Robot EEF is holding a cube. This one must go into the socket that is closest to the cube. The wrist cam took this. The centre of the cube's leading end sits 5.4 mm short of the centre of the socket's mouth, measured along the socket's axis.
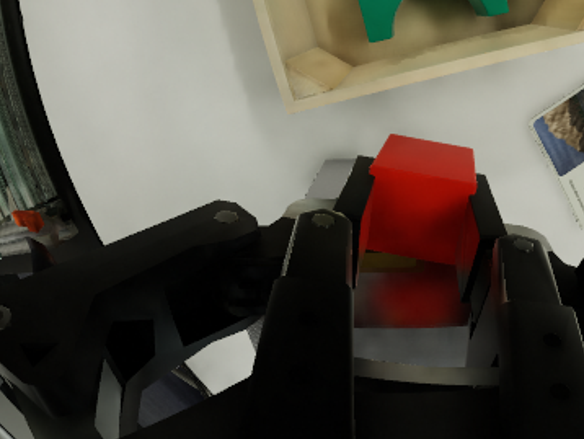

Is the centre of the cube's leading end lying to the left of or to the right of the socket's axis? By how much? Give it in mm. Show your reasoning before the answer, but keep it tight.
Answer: Leading end at (414, 232), socket at (371, 240)
Gap along the axis ≈ 5.4 mm
Pushed straight in, it lands at (414, 245)
Its miss has a component of 42.3 px right
Scale that way ≈ 2.9 px/mm
Offset = 42.3 / 2.9 = 14.6 mm
=> 14.6 mm right
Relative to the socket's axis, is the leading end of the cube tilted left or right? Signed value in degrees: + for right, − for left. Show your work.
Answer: Leading end at (414, 232)
20 mm back along its center line: (424, 179)
If it were straight, that would be at (412, 179)
The difference has a component of 11.1 px right
At about 3.19 px/mm, that's 11.1 / 3.19 = 3.5 mm
Its rear end leans asin(3.5 / 20) = 10° that way, so its leading end points left
=> -10
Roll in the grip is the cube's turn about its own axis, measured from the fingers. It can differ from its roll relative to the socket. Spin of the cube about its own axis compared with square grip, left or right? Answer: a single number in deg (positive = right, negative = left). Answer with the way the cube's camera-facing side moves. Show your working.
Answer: Across its leading end, its midline runs from (371, 224) to (457, 240)
Square in the fingers, that would run from (370, 226) to (457, 238)
So it's rolled about 6° left
=> -6
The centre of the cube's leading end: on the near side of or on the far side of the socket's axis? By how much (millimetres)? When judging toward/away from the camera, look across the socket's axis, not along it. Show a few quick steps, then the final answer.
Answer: Leading end at (414, 232), socket at (371, 240)
Gap along the axis ≈ 5.4 mm
Pushed straight in, it lands at (414, 245)
Its miss has a component of 7.6 px to the near side
Scale that way ≈ 1.61 px/mm
Offset = 7.6 / 1.61 = 4.7 mm
=> 4.7 mm to the near side
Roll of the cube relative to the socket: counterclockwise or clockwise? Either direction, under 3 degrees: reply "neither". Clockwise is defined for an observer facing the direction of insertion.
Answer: clockwise
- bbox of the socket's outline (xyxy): [320, 216, 416, 267]
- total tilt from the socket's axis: 10 degrees
